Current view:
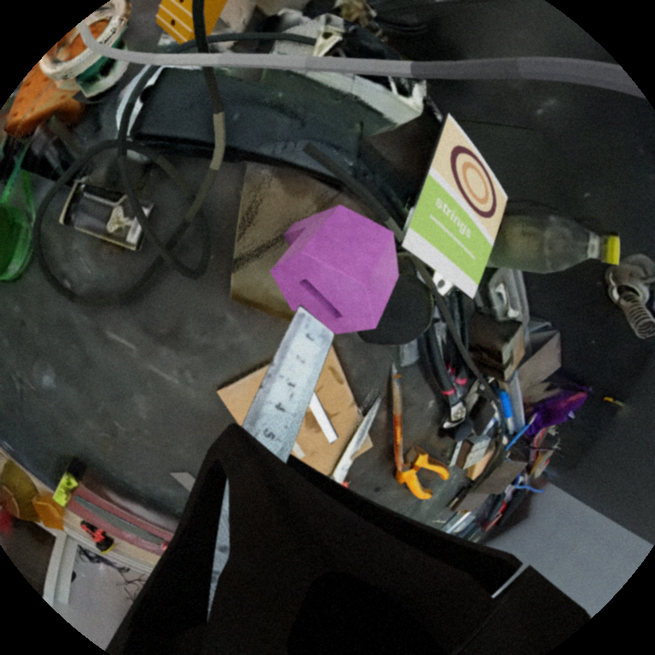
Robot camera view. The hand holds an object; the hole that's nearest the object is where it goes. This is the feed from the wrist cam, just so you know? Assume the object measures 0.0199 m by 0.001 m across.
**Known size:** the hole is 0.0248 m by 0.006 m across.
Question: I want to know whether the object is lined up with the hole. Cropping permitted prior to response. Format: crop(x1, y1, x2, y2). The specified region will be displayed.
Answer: crop(180, 250, 400, 470)
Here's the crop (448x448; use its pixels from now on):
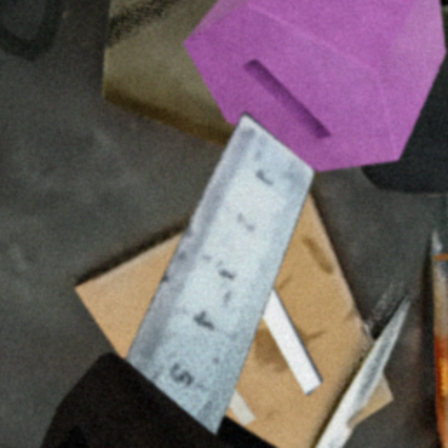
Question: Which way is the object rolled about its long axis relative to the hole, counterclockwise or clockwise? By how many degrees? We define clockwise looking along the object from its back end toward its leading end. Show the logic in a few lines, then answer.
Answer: Across its leading end, its midline runs from (245, 111) to (315, 168)
Matched to the hole, that would run from (248, 109) to (312, 169)
So it's rolled about 6° counterclockwise
Answer: 6° counterclockwise
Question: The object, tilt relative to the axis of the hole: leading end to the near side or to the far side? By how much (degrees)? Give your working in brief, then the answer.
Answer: If it were straight, the object would be seen about 63° from end-on
It's seen about 52° from end-on
Its back end leans 63 - 52 = 11° to the near side, so its leading end points to the far side
Answer: 11° to the far side
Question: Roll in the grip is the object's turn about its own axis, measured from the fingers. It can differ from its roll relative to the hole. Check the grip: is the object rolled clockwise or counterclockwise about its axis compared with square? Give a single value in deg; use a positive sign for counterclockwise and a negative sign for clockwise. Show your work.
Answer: Across its leading end, its midline runs from (245, 111) to (315, 168)
Square in the fingers, that would run from (248, 109) to (311, 169)
So it's rolled about 7° counterclockwise
Answer: 7
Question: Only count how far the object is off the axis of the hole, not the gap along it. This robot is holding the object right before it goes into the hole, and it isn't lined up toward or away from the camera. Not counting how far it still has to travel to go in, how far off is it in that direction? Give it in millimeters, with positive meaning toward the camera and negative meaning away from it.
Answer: +3.7 mm
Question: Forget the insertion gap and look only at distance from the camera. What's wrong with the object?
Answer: Too close to the camera.
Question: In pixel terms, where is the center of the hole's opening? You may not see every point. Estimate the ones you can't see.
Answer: (288, 101)
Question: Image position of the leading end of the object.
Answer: (281, 140)
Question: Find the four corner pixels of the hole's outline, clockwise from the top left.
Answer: (241, 65), (256, 58), (333, 135), (316, 139)
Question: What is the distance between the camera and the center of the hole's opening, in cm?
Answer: 11.9 cm
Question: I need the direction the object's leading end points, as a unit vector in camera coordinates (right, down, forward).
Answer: [0.29, -0.74, 0.60]
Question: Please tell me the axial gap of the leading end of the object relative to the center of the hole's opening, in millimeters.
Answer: 10.9
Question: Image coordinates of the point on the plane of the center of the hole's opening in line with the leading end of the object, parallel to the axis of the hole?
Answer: (305, 100)
